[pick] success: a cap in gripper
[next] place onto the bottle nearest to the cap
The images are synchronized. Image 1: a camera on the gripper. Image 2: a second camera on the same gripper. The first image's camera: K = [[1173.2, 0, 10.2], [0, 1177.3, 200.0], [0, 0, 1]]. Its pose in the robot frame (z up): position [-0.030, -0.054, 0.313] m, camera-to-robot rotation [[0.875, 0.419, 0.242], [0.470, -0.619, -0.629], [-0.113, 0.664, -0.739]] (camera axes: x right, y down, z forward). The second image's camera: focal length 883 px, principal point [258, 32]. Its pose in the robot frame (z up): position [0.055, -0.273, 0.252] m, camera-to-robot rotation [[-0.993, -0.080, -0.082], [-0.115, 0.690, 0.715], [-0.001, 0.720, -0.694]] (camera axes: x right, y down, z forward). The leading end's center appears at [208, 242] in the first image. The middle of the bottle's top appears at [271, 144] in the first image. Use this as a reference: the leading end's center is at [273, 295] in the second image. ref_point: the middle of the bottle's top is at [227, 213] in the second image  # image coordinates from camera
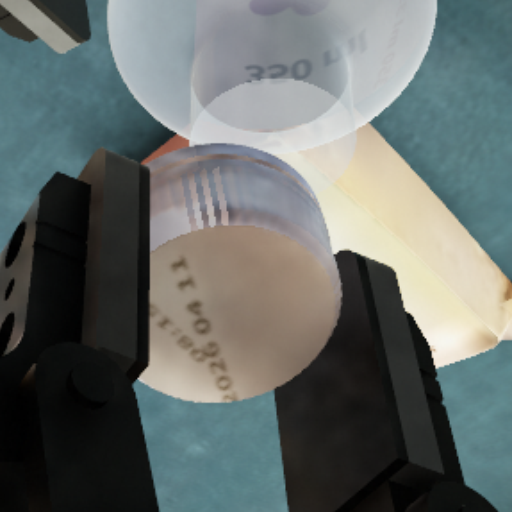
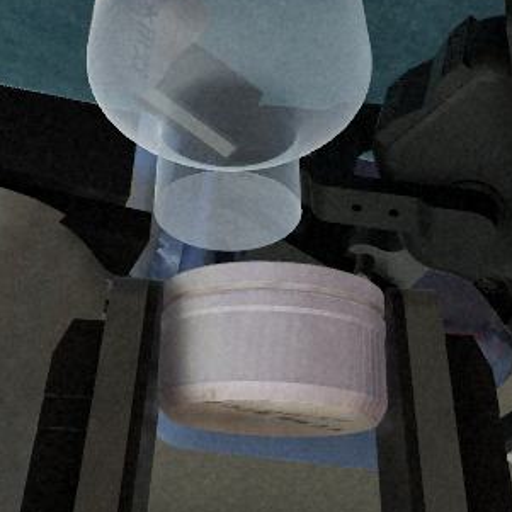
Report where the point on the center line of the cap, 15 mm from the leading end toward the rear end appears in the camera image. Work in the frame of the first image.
[224, 305]

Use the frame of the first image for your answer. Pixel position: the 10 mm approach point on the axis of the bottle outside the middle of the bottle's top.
[275, 187]

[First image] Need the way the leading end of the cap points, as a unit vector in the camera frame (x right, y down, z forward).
[0.00, -0.53, 0.85]

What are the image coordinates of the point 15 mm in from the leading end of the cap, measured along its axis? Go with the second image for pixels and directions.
[270, 403]

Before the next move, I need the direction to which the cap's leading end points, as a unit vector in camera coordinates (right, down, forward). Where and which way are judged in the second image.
[0.04, -0.84, 0.54]

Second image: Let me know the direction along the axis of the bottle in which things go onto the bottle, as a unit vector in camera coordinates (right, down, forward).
[0.00, -0.72, 0.69]

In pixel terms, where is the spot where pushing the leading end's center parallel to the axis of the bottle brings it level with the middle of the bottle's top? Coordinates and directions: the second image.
[272, 189]

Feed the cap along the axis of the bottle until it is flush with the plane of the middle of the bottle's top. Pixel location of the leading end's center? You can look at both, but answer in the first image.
[206, 158]

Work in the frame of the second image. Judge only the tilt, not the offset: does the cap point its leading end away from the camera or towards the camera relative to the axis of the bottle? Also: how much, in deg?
Towards, 11°

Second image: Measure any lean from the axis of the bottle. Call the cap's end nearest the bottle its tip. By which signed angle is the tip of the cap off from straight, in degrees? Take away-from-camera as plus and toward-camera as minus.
-11°

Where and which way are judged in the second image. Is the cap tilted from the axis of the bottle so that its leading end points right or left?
Right

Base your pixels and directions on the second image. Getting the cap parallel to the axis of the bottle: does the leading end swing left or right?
Left

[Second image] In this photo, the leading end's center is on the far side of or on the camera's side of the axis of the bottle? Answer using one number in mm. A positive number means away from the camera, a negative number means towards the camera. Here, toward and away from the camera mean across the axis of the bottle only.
-7.0

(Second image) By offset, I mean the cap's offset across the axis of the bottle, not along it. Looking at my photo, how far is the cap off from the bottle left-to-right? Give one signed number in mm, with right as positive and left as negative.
+7.4 mm

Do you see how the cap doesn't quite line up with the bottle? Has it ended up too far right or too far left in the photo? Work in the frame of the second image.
It's ended up too far right.
